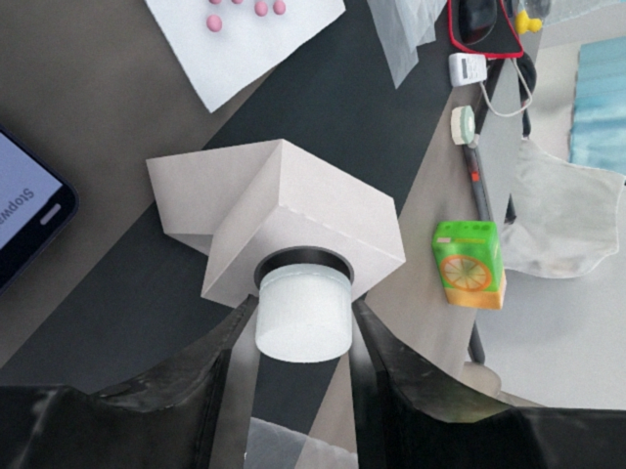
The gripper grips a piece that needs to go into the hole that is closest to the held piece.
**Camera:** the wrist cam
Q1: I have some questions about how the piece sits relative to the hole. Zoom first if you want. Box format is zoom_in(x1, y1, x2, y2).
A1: zoom_in(230, 220, 400, 390)
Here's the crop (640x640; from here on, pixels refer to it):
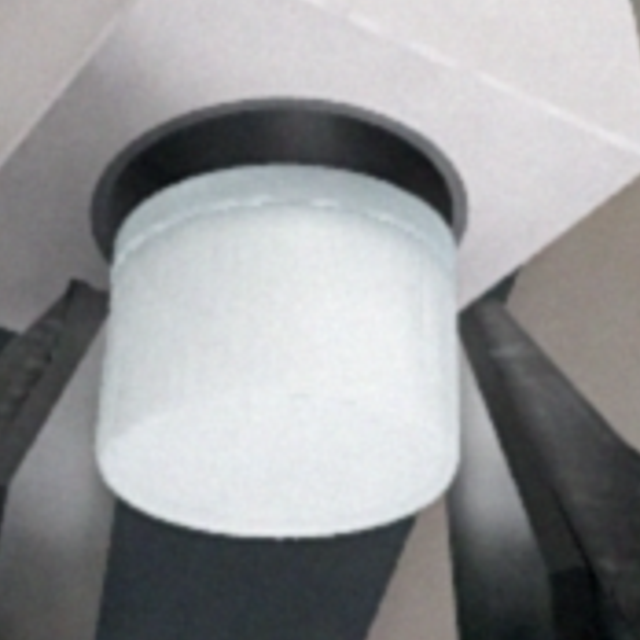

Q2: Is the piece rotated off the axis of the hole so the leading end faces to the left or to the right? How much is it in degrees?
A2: 1 degree right

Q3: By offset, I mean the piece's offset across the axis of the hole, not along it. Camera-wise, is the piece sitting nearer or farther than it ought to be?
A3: farther

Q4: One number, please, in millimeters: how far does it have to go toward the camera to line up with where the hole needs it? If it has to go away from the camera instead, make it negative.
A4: +2 mm

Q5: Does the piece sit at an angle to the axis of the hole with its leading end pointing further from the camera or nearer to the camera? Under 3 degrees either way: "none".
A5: nearer

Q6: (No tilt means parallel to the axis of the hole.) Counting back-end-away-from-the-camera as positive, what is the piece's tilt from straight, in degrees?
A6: 5 degrees

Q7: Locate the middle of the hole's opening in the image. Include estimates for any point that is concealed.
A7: [279, 222]

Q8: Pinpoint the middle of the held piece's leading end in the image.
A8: [284, 260]

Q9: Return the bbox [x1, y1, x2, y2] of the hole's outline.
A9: [105, 108, 452, 318]

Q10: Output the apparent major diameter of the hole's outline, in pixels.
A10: 348

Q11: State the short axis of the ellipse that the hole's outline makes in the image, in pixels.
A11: 210

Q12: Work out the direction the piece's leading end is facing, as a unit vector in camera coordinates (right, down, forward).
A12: [0.01, -0.79, 0.61]

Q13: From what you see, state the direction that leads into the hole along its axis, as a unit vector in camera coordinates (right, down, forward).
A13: [-0.01, -0.74, 0.68]

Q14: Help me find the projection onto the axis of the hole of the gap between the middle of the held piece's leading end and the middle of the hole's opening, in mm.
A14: 3

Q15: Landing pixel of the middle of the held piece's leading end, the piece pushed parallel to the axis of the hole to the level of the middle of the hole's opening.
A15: [284, 234]
